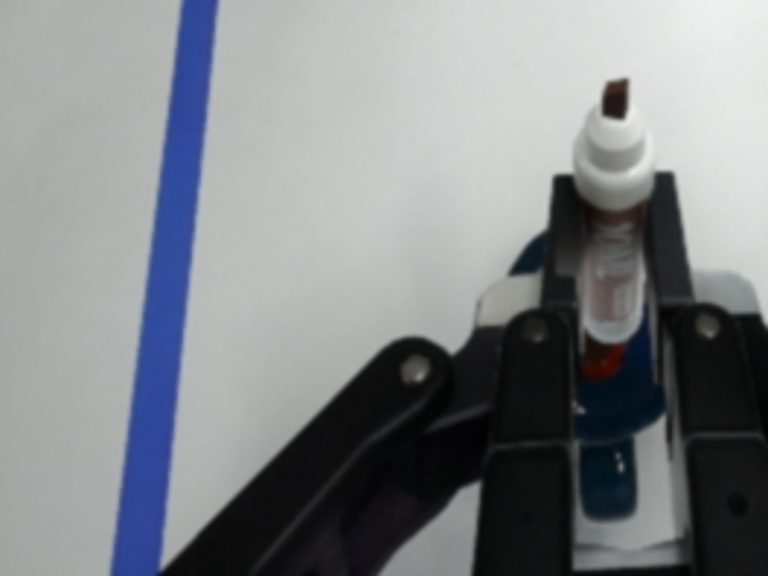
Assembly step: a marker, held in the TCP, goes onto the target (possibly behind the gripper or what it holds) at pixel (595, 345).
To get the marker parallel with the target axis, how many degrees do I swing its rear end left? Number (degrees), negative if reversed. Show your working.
Leading end at (611, 311)
50 mm back along its center line: (613, 236)
If it were straight, that would be at (612, 320)
The difference has a component of 0.1 px left
At about 4.18 px/mm, that's 0.1 / 4.18 = 0.0 mm
Its rear end leans asin(0.0 / 50) = 0° that way
=> 0

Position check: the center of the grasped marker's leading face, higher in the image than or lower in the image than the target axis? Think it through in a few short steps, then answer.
Leading end at (611, 311), target at (595, 345)
Gap along the axis ≈ 4.0 mm
Pushed straight on, it lands at (611, 310)
Its miss has a component of 35.0 px toward the top of the picture
Scale that way ≈ 3.77 px/mm
Offset = 35.0 / 3.77 = 9.3 mm
=> Higher

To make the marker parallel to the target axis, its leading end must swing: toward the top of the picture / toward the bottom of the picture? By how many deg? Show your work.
Leading end at (611, 311)
50 mm back along its center line: (613, 236)
If it were straight, that would be at (612, 320)
The difference has a component of 83.7 px toward the top of the picture
At about 4.58 px/mm, that's 83.7 / 4.58 = 18.3 mm
Its rear end leans asin(18.3 / 50) = 21° that way, so its leading end points toward the bottom of the picture
=> Up, 21°

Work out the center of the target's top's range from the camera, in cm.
23.9 cm

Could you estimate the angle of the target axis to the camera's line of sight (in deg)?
4°

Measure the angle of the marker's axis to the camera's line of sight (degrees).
19°

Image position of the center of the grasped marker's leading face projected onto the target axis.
(594, 347)
